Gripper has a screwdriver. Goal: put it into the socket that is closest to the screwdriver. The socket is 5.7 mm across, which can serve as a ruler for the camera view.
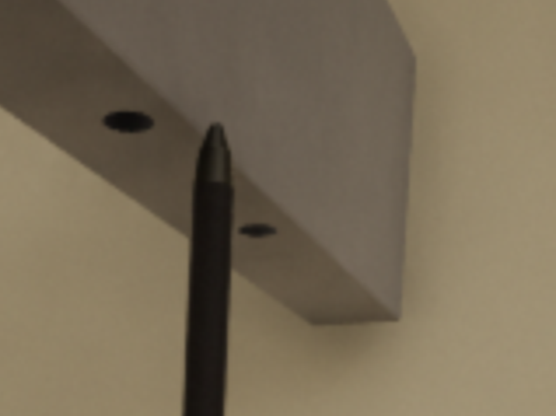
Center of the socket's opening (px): (128,122)
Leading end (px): (216,126)
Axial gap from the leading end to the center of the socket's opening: 1.0 mm
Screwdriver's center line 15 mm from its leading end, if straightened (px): (209,268)
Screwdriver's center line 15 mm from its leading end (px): (209,264)
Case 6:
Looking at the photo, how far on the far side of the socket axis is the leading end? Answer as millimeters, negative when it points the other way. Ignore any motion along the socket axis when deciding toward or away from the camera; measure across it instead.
-2.2
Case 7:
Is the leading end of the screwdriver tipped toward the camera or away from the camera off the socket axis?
Away
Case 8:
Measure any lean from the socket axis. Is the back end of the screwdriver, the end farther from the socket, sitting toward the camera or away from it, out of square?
Toward the camera
